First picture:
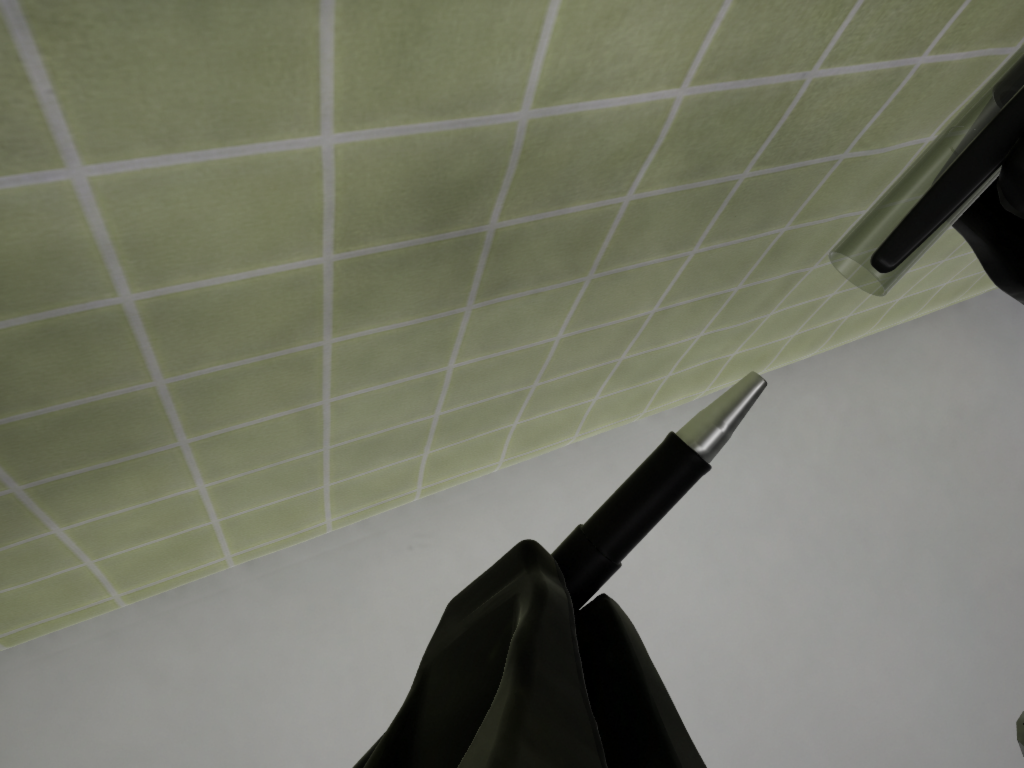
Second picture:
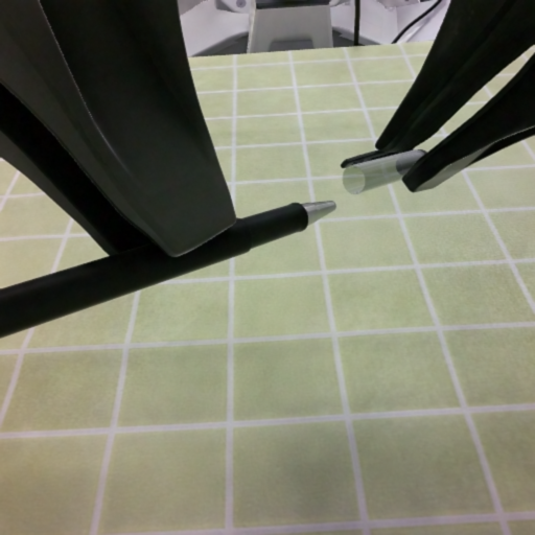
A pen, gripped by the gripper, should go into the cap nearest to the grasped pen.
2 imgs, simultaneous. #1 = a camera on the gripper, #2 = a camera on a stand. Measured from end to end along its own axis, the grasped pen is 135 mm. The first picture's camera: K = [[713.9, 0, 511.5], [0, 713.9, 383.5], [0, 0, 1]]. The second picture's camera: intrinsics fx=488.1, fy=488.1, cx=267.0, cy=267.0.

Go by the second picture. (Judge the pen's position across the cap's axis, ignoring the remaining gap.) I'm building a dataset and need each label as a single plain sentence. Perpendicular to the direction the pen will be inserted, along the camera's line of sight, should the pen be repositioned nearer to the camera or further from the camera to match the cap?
It should be repositioned further from the camera.
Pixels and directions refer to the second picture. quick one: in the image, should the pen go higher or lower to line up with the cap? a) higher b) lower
a
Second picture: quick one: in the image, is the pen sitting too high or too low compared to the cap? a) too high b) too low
b
